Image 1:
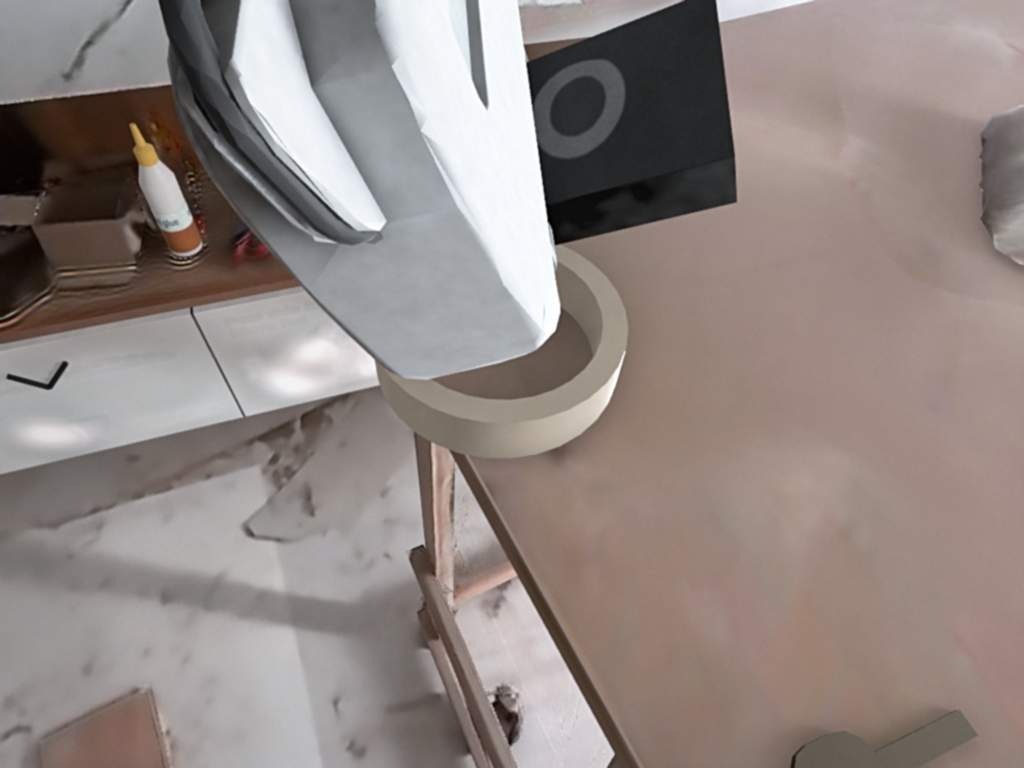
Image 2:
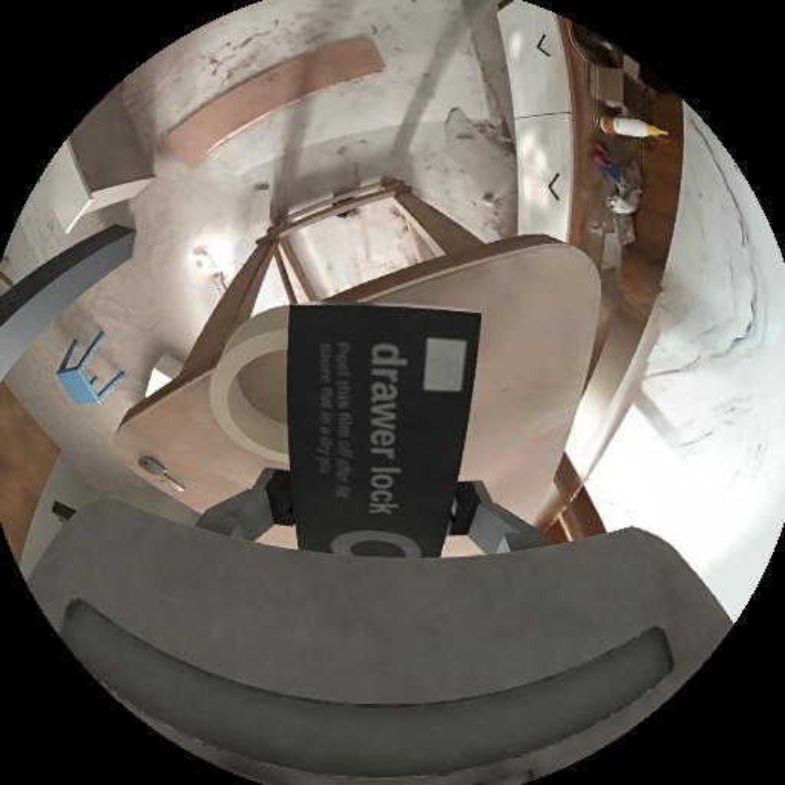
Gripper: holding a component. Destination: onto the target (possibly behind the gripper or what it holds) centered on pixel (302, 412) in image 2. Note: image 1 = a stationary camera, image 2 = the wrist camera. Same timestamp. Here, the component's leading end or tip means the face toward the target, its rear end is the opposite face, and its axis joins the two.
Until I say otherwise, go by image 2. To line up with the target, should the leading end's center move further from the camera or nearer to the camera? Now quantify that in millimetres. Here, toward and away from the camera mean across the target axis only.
Nearer, 8.0 mm
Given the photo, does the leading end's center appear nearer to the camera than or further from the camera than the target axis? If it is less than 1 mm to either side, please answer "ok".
Further
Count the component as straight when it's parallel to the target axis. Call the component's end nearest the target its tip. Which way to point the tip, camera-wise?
Toward the camera.
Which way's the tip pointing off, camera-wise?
Away from the camera.
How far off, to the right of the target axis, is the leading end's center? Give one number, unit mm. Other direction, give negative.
28.2
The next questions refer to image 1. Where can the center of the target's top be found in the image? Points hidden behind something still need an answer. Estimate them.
(499, 315)
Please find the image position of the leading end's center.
(523, 184)
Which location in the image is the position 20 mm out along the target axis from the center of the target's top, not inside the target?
(502, 274)
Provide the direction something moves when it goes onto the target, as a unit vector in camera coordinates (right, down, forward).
[-0.05, 0.60, 0.80]
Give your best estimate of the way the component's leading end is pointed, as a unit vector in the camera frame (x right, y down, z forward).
[0.32, 0.40, 0.86]
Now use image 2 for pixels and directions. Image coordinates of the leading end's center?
(368, 482)
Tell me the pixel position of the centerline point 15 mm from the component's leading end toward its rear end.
(367, 505)
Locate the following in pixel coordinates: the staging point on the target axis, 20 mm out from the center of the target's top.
(300, 446)
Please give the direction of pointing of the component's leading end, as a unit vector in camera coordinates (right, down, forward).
[-0.03, -0.35, 0.94]
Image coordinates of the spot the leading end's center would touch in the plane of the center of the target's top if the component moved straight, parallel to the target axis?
(359, 421)
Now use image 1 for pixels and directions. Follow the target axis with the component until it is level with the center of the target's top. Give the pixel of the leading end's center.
(517, 261)
